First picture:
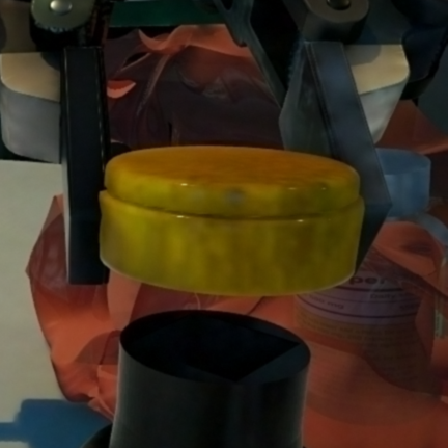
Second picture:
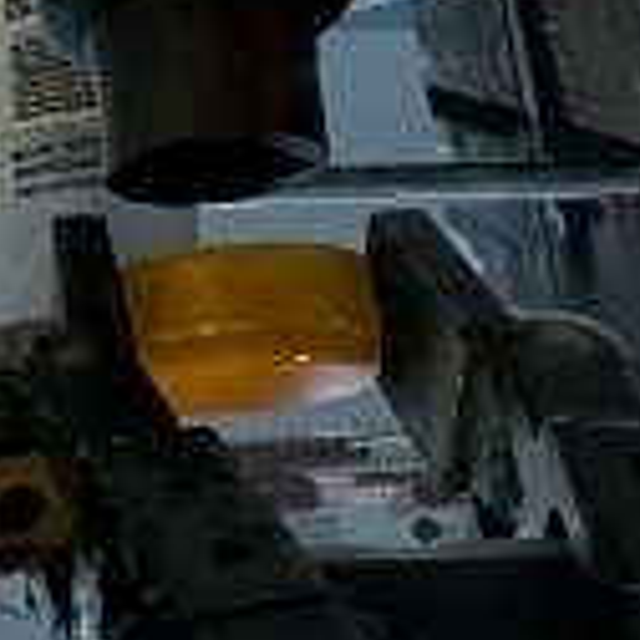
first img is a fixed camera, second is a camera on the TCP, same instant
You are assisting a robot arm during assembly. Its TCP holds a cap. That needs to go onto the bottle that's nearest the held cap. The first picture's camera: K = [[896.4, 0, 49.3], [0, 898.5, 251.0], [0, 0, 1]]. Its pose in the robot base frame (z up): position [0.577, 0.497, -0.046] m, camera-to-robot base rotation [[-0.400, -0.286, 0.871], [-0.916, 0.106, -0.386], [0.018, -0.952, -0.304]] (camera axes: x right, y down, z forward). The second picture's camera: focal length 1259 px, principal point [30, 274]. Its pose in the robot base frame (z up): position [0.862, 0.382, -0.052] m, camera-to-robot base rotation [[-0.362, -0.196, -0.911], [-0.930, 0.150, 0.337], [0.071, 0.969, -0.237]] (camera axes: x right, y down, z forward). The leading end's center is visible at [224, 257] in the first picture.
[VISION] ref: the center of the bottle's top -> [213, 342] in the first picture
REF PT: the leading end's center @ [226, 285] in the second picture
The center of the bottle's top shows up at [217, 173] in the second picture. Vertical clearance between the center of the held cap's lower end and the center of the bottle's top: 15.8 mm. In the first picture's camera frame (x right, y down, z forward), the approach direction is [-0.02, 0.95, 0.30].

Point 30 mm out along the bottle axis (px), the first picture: [227, 167]
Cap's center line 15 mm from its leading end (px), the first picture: [229, 164]
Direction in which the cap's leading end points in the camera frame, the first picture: [-0.01, 0.96, 0.26]
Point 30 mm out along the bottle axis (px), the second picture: [240, 383]
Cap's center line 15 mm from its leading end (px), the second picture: [238, 390]
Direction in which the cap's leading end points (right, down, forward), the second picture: [-0.06, -0.96, 0.28]
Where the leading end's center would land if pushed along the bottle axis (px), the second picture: [214, 178]
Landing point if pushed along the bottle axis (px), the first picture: [216, 348]

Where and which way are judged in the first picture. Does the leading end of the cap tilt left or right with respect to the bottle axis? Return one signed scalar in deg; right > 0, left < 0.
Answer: 1

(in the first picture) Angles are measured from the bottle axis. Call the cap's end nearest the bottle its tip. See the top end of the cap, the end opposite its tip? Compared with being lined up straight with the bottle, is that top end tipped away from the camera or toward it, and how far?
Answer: Away from the camera, 2 degrees.

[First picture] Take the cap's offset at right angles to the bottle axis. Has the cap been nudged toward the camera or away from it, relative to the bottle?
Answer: Toward it

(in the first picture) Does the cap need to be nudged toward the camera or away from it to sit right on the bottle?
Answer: Away from it

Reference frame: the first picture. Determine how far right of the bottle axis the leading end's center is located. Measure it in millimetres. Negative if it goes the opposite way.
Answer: 0.5

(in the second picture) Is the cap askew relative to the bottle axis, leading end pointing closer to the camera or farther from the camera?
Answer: Farther

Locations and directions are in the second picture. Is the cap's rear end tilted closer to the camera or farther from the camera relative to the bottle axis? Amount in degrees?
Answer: Closer, 2°
